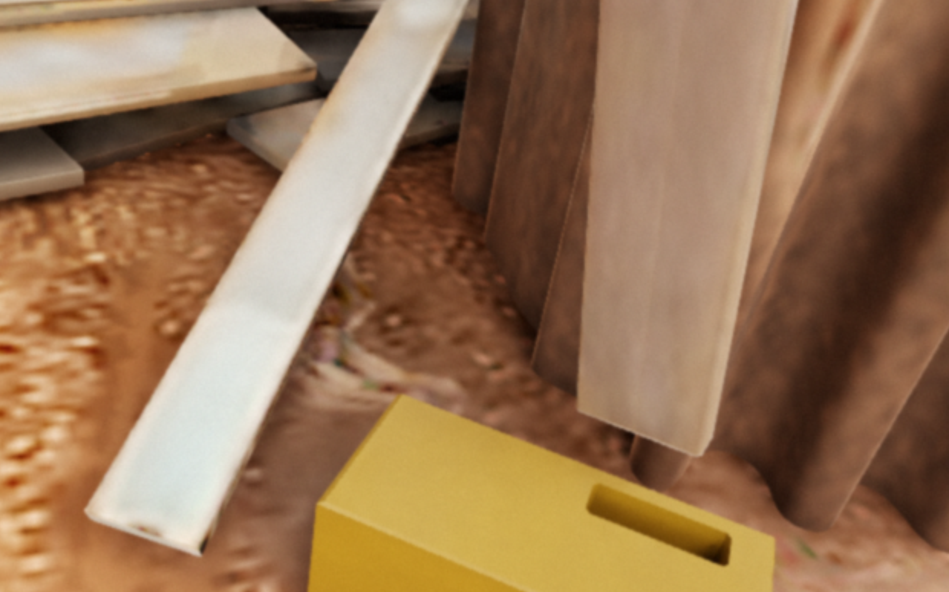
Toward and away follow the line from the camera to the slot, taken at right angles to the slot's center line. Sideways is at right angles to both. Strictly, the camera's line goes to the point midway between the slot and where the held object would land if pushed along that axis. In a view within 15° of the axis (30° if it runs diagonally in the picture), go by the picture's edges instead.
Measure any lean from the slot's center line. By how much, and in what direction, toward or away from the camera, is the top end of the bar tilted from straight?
5.8° toward the camera

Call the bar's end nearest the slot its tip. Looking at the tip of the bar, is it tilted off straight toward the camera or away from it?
Away

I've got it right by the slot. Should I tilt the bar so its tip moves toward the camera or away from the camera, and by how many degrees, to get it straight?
Tip toward the camera, 5.8°

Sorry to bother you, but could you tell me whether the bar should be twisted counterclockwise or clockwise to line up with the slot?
Counterclockwise

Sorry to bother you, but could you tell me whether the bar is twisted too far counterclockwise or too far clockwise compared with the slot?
Clockwise

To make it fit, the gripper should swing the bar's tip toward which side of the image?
Left

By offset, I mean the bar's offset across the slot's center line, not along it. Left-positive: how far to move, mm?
-8.0 mm

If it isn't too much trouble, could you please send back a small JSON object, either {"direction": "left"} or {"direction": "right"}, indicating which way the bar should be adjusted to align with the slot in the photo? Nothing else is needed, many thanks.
{"direction": "right"}

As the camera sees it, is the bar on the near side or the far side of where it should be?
the far side

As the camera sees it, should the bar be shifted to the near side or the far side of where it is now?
the near side

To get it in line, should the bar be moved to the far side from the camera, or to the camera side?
To the camera side, 11.9 mm.
